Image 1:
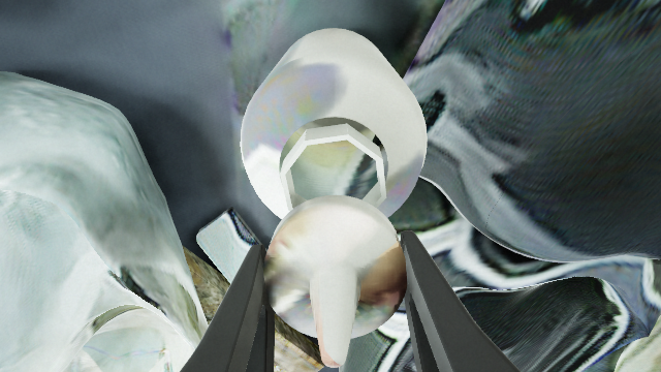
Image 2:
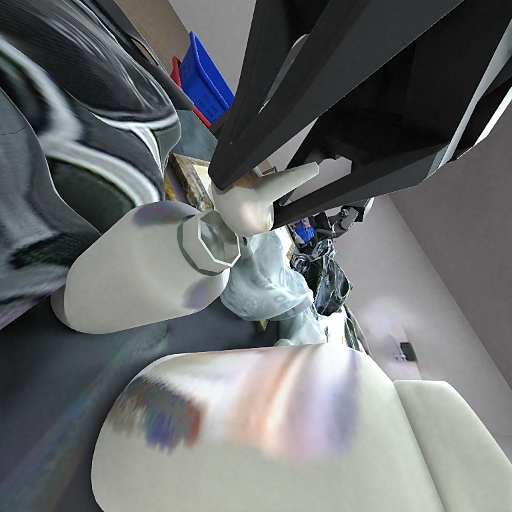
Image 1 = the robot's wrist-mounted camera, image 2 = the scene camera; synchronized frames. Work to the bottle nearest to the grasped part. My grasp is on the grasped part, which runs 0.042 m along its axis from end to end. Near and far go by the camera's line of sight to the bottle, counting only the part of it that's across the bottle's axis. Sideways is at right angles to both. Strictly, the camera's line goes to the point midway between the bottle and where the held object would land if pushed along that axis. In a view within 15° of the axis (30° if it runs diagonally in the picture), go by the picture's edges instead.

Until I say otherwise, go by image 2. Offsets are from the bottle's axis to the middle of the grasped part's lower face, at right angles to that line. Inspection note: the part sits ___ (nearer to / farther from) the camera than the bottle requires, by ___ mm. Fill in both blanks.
Farther from, 13 mm
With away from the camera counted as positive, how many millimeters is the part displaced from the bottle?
13 mm
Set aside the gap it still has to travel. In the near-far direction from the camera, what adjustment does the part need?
Move it nearer the camera.
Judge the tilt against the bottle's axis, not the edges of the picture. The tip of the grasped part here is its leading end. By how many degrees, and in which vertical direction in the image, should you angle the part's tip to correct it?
6° down
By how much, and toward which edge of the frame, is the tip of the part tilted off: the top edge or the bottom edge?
6° toward the top edge
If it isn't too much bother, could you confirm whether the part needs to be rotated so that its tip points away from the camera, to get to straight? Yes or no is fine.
No
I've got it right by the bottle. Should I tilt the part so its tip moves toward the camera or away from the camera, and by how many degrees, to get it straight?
Tip toward the camera, 6°
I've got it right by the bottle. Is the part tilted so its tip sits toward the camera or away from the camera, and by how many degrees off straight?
Tip away from the camera, 6°
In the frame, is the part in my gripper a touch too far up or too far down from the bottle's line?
up
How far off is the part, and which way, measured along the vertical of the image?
11 mm toward the top
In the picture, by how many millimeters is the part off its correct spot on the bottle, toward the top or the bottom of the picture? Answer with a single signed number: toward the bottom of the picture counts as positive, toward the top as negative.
-11 mm
